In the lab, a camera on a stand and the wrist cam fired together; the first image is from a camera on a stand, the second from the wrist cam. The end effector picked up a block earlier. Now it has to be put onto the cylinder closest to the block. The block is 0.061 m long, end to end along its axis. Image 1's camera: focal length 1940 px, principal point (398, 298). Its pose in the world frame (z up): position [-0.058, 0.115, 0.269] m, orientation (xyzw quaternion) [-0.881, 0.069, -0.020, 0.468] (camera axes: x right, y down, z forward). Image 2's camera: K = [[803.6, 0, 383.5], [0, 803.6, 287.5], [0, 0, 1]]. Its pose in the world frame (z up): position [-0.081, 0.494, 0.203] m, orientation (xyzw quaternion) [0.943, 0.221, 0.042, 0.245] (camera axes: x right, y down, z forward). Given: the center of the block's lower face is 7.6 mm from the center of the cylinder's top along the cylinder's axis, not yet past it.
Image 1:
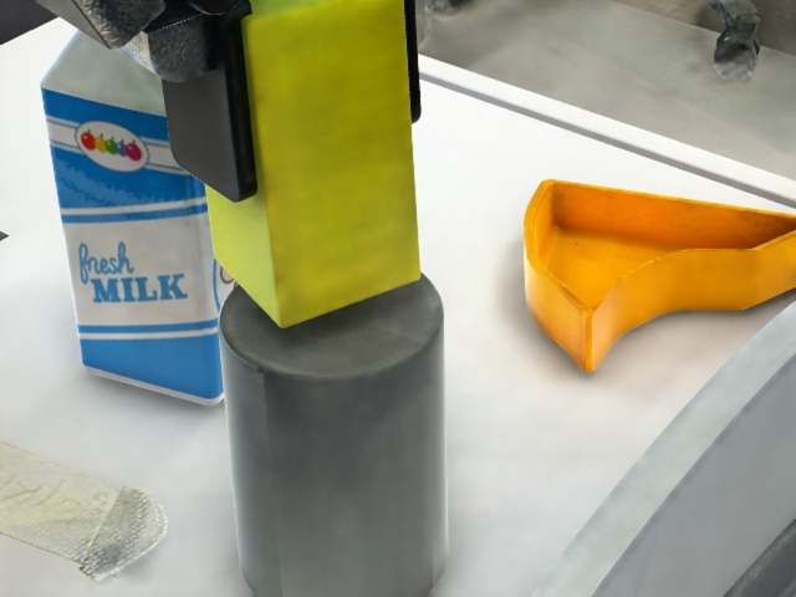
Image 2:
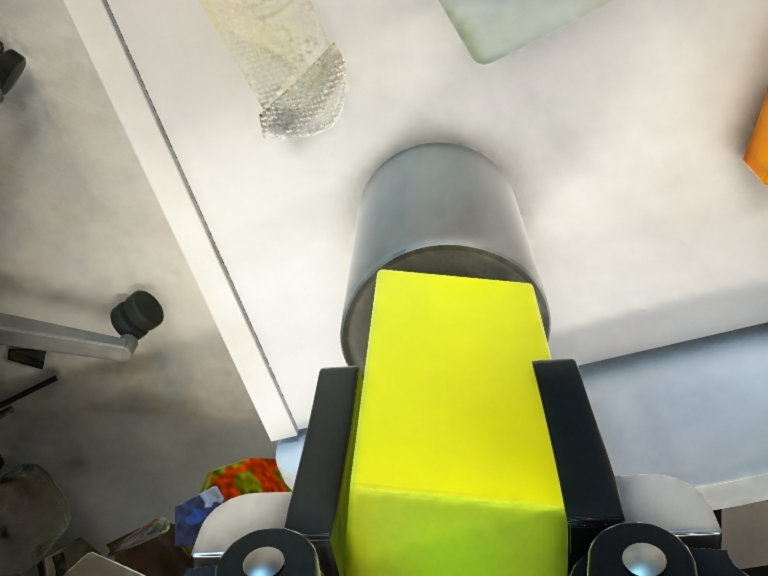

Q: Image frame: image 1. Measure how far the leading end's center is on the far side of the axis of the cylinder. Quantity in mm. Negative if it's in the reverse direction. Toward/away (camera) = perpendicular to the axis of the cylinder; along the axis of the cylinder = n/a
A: 3.1
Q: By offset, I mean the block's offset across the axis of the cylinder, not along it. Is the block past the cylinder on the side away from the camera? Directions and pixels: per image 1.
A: Yes
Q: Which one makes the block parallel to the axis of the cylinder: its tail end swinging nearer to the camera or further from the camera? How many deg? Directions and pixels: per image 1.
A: 1° nearer
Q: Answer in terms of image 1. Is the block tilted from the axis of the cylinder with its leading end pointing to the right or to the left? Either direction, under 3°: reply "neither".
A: neither
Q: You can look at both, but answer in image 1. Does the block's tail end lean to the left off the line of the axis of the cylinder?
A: yes
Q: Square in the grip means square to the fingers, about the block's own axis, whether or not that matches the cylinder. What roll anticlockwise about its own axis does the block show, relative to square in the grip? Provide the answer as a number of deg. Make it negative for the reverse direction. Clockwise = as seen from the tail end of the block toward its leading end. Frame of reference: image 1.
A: -10
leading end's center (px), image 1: (316, 269)
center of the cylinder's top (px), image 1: (329, 311)
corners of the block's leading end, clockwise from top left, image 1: (213, 259), (348, 213), (423, 280), (281, 331)
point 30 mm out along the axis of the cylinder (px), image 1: (321, 175)
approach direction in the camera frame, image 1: [0.03, 0.83, 0.56]
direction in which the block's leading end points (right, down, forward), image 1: [0.06, 0.83, 0.55]
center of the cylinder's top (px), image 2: (445, 335)
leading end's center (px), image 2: (446, 340)
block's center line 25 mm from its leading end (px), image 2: (449, 416)
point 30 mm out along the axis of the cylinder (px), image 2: (451, 427)
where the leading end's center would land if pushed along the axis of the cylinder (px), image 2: (445, 320)
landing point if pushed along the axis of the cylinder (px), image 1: (318, 303)
